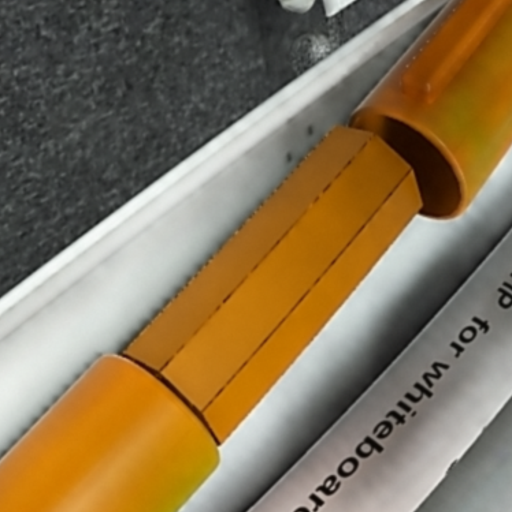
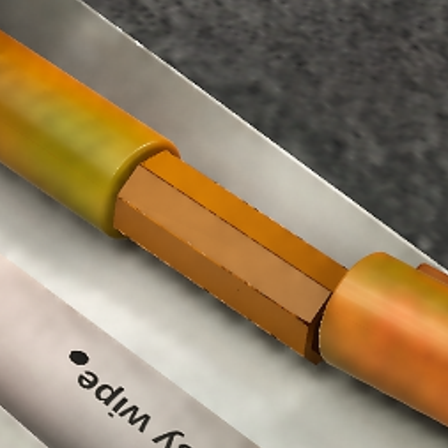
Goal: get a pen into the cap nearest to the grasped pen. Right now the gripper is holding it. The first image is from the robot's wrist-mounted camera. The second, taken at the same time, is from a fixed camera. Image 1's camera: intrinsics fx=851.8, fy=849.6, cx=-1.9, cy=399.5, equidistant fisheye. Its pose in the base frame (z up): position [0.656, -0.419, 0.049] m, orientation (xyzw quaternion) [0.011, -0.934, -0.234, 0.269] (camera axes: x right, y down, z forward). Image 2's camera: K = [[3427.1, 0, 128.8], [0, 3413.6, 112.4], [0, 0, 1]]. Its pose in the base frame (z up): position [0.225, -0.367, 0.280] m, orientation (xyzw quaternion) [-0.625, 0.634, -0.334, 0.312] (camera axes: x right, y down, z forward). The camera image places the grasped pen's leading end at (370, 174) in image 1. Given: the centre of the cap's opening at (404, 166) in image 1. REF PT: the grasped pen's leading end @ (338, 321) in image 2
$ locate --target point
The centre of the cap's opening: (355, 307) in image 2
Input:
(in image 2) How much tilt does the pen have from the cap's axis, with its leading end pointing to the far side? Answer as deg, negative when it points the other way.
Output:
-1
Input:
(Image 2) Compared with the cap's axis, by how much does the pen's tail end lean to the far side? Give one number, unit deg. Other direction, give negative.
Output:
1
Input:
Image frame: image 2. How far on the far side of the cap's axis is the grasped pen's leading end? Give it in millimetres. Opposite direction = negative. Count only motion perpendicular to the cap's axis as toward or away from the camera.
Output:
2.0
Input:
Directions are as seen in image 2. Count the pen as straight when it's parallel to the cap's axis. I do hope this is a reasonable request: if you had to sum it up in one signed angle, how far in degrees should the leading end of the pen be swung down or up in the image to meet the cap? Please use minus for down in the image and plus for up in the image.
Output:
+5°
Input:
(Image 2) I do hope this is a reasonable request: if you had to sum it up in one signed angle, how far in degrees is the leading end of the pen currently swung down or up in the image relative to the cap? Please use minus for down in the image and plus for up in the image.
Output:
-5°
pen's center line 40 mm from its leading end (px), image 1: (136, 436)
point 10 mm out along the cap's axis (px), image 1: (354, 227)
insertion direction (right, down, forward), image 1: [0.69, -0.73, 0.02]
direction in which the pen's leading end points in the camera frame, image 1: [0.69, -0.71, 0.11]
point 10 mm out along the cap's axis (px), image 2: (296, 275)
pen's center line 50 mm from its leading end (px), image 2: (74, 145)
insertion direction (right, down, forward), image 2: [0.76, 0.39, -0.52]
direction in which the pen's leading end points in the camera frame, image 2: [0.71, 0.46, -0.53]
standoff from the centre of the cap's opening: 2.3 mm
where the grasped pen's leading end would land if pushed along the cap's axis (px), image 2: (352, 329)
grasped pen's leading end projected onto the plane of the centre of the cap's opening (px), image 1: (381, 161)
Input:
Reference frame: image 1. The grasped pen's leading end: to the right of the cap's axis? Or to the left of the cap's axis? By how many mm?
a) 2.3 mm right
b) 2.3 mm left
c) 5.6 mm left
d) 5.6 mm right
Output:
b
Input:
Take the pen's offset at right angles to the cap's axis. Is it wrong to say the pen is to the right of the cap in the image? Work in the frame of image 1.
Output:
Yes
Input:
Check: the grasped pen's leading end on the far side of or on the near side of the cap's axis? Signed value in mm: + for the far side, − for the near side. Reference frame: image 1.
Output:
2.5
